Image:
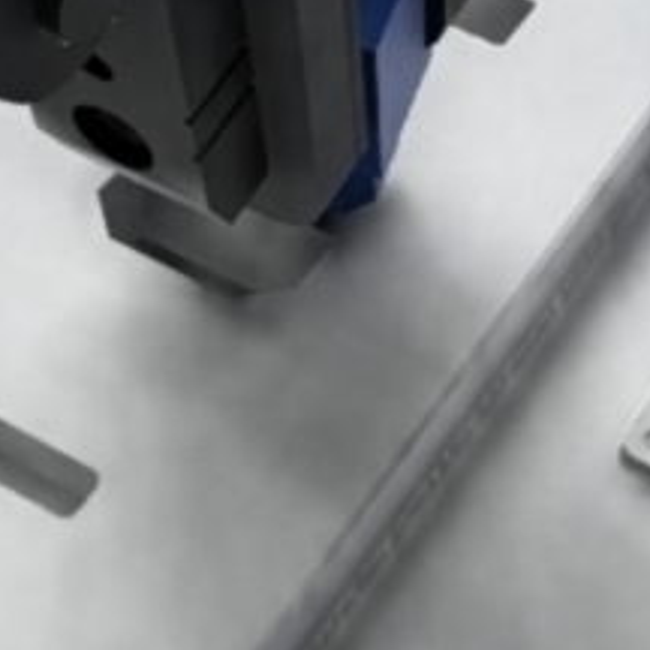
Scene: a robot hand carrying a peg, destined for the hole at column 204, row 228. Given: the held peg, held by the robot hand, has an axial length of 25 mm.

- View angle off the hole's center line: 44 degrees
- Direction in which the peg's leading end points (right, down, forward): [0.07, 0.52, 0.85]
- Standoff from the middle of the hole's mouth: 0.001 m
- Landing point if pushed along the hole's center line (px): [286, 169]
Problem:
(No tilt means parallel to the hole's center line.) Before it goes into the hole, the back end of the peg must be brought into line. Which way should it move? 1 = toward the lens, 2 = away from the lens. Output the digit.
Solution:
2
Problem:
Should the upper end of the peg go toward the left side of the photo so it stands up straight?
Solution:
No
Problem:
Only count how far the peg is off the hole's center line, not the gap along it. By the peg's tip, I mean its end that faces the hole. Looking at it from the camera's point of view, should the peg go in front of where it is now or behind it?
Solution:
front
